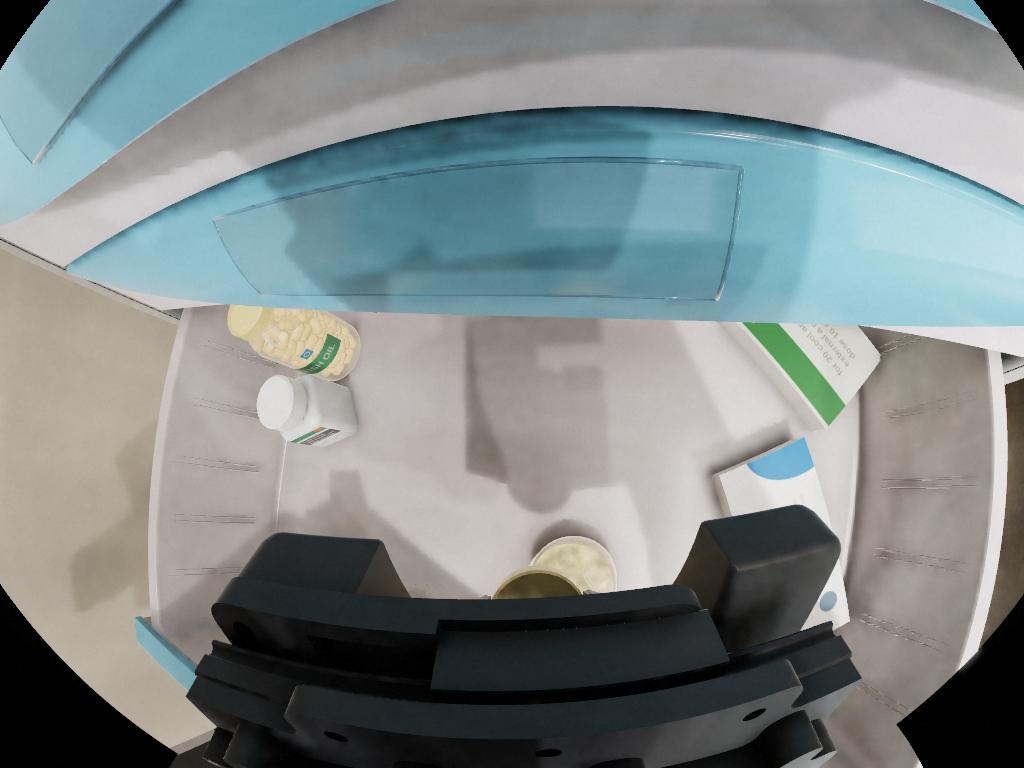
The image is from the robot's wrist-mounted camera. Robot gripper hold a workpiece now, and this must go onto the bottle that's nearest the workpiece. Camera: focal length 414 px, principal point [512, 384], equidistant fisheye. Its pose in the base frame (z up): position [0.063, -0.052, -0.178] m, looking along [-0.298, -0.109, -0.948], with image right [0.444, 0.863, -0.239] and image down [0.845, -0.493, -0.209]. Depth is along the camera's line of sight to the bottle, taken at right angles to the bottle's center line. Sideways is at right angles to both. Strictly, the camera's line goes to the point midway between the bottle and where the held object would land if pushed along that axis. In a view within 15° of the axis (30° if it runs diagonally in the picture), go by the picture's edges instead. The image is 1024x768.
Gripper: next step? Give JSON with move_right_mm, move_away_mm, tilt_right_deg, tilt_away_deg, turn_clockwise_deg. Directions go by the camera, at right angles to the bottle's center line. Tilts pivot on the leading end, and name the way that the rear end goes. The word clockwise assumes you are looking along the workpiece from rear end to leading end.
{"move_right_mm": 8.6, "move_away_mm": 0.2, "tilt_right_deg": -10, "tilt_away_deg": 6, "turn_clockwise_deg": 0}
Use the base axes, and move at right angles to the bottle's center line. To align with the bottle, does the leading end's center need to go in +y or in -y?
+y
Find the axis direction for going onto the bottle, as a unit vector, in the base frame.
[0.00, 0.00, -1.00]
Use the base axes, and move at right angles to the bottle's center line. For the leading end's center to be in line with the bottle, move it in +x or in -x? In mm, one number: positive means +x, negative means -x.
6.9
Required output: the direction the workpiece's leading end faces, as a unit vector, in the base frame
[-0.07, -0.20, -0.98]
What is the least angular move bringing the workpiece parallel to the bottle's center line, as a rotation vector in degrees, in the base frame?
[12, -4, 0]
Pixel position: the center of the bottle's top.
[564, 600]
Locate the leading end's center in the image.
[537, 608]
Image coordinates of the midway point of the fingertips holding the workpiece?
[534, 602]
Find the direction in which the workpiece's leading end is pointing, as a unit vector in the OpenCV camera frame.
[0.03, 0.24, 0.97]
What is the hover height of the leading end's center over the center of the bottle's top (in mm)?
24.9 mm
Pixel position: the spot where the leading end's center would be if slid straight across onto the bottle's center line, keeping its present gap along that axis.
[556, 618]
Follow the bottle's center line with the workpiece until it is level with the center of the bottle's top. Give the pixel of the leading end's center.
[547, 592]
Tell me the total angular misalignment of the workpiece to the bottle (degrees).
12.3°
